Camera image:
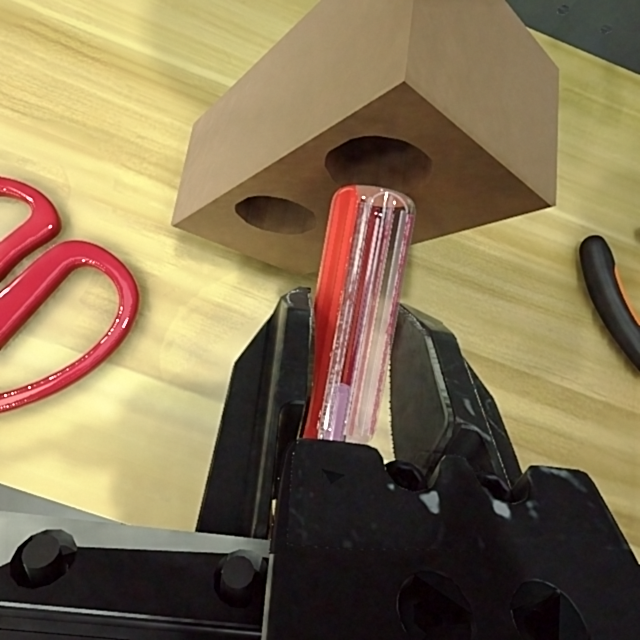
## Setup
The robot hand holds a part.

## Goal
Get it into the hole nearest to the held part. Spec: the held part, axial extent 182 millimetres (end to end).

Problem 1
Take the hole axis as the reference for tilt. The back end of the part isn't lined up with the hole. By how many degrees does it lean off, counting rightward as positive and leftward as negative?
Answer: -3°
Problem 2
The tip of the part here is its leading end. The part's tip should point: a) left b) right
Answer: a
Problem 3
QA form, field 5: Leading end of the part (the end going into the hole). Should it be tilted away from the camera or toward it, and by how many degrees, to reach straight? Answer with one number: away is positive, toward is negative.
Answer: 14°
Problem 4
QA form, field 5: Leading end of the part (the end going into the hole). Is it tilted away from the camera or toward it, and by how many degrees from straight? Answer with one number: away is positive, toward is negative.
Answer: -14°
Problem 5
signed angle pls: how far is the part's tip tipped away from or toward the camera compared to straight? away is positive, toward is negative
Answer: -14°
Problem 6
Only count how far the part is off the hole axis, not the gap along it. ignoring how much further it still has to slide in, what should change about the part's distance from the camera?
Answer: make it closer
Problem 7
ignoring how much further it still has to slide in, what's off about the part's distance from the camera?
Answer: it's too far
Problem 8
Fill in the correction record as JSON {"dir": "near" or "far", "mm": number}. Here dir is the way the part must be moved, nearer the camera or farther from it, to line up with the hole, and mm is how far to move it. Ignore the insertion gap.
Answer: {"dir": "near", "mm": 8.0}
